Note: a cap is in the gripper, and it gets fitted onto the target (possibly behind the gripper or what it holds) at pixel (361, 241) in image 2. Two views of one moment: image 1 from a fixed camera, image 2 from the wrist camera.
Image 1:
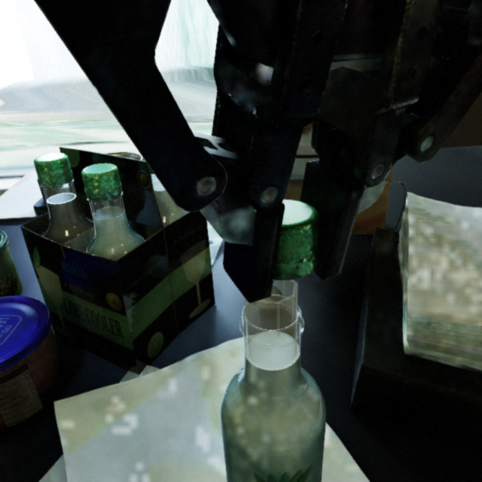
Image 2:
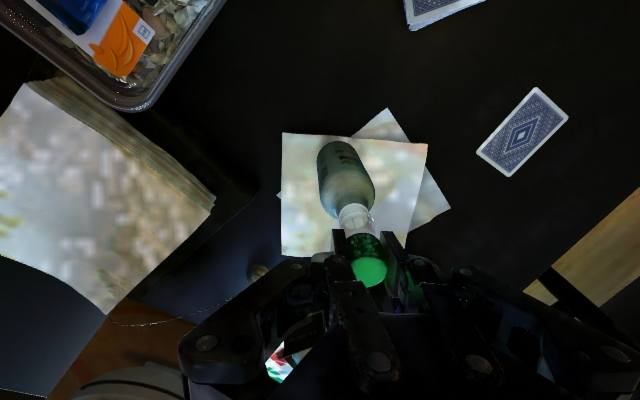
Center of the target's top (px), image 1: [270, 287]
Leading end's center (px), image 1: [282, 261]
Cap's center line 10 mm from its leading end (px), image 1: [282, 237]
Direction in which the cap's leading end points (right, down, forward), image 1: [0.05, 0.89, 0.46]
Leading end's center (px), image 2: [360, 249]
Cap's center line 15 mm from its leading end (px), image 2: [364, 266]
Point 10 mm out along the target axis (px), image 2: [364, 251]
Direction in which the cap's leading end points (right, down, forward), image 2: [-0.03, -0.48, 0.88]
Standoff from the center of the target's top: 11.9 mm
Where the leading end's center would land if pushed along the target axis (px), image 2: [357, 237]
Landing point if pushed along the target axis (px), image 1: [282, 288]
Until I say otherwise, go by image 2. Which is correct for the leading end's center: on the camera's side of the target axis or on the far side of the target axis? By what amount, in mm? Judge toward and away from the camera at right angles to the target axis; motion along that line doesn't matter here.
Camera's side, 3.8 mm
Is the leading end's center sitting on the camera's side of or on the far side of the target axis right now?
Camera's side
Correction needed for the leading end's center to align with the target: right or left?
Right
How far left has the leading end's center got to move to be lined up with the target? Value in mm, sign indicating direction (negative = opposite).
-1.9
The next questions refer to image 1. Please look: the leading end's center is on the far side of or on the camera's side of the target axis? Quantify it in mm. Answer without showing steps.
Camera's side, 0.9 mm
